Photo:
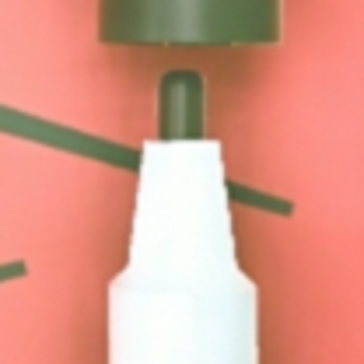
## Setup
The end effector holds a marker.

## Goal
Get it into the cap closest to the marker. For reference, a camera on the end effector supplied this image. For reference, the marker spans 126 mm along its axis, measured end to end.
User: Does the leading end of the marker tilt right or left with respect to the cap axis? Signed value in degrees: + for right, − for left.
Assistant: -0.5

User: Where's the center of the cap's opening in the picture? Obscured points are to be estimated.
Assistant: (187, 44)

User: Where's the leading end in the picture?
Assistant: (181, 69)

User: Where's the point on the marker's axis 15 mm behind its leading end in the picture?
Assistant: (181, 249)

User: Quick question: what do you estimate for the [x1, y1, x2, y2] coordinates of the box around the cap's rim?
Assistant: [112, 44, 263, 45]

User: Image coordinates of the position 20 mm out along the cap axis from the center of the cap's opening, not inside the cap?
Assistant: (186, 287)

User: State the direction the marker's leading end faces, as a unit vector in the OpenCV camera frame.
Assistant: [0.00, -1.00, 0.01]

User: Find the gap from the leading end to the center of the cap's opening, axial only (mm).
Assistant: 2.1

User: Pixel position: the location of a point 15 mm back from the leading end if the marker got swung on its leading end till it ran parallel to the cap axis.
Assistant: (180, 249)

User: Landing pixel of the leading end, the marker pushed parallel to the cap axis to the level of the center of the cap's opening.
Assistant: (181, 44)
